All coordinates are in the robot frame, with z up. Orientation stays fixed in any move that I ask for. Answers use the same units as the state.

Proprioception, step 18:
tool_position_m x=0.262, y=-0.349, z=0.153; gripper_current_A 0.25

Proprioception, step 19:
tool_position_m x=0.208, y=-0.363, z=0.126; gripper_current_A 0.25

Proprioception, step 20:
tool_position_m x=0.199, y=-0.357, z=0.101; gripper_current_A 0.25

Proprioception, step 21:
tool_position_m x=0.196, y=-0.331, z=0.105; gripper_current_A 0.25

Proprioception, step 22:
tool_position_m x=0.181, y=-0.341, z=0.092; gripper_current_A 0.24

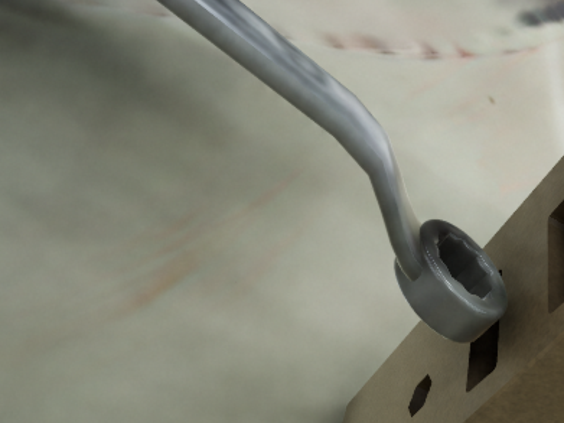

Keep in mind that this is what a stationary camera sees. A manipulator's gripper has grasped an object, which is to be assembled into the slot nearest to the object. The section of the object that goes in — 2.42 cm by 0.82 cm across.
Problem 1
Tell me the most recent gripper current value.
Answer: 0.24 A
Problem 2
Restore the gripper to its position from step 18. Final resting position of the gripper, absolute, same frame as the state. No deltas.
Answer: x=0.262, y=-0.349, z=0.153
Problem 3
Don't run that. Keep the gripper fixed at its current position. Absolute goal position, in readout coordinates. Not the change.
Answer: x=0.181, y=-0.341, z=0.092
